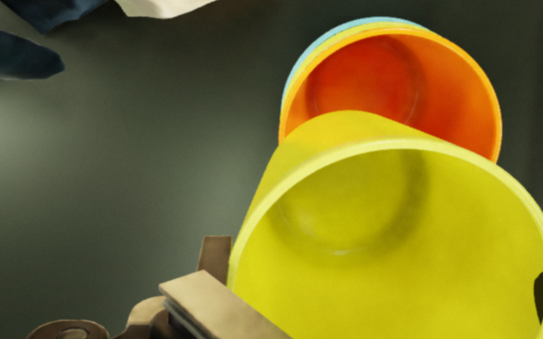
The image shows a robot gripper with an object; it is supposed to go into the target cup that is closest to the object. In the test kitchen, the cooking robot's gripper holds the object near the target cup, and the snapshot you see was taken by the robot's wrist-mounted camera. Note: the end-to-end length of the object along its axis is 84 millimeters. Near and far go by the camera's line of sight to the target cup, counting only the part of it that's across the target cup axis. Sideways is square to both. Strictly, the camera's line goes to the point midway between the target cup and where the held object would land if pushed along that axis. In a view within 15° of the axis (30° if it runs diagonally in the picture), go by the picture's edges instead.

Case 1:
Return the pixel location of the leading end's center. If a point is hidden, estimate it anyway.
[343, 186]

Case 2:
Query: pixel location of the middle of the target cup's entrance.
[389, 139]

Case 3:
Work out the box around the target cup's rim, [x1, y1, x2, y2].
[284, 33, 496, 235]

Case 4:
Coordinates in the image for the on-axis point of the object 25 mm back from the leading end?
[354, 211]

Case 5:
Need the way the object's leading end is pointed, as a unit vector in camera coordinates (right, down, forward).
[-0.01, -0.28, 0.96]

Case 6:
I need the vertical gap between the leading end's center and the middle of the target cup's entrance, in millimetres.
4.2

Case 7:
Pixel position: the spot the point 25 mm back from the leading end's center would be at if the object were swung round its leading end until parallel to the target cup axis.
[349, 213]

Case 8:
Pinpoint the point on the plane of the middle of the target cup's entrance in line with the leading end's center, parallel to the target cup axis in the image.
[343, 182]

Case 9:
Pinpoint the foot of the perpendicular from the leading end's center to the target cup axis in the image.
[390, 143]

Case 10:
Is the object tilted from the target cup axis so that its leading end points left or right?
Left

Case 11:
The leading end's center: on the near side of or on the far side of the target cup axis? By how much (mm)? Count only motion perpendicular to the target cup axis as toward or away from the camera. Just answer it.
9.7 mm to the far side

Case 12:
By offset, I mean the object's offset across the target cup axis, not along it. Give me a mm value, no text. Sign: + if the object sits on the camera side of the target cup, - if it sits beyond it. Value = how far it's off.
-9.7

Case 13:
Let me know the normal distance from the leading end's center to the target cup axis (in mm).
22.4
